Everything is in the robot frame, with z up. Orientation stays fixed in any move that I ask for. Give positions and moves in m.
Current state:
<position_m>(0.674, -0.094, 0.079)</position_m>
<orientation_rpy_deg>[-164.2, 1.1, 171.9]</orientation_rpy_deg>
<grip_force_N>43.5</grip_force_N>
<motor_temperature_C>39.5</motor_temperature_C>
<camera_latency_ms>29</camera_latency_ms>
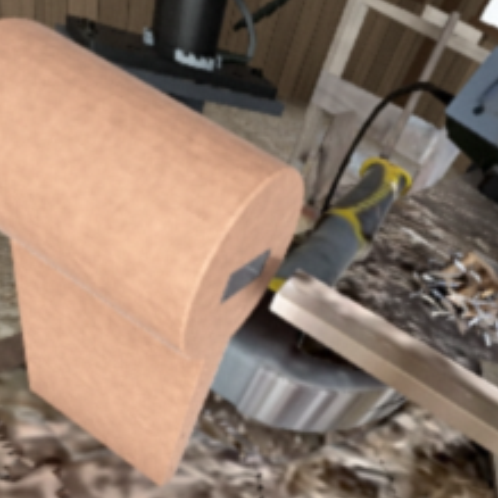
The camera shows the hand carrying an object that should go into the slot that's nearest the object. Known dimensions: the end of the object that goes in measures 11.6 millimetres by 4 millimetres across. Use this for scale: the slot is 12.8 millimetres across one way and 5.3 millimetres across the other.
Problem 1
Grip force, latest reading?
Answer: 43.5 N
